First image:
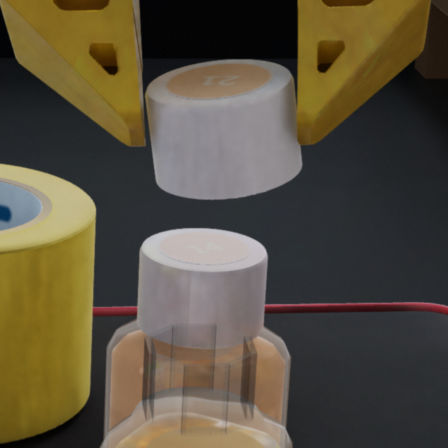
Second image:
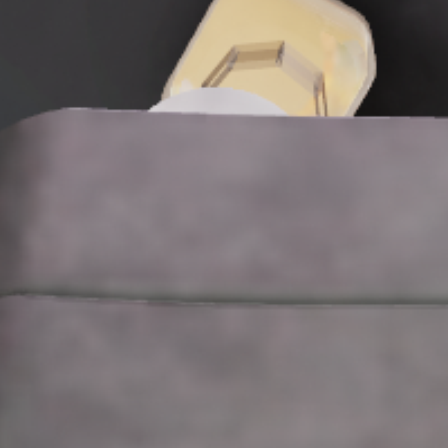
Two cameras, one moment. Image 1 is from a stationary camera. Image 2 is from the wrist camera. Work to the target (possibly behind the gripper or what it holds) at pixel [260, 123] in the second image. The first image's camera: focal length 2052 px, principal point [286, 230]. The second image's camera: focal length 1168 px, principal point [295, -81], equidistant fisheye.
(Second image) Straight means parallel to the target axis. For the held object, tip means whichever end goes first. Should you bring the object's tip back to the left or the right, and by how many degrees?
The right, 8°

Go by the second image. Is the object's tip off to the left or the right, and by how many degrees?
The left, 8°

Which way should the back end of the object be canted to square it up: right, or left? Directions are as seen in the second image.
It should be canted left.

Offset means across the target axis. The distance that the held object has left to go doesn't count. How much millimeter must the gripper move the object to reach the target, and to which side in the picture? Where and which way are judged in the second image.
3.9 mm to the right

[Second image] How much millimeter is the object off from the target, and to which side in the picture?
3.9 mm to the left

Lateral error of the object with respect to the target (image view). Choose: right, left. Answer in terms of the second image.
Left

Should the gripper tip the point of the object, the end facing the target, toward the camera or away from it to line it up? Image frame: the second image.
Toward the camera

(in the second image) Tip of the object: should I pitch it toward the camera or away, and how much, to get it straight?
Toward, 5°
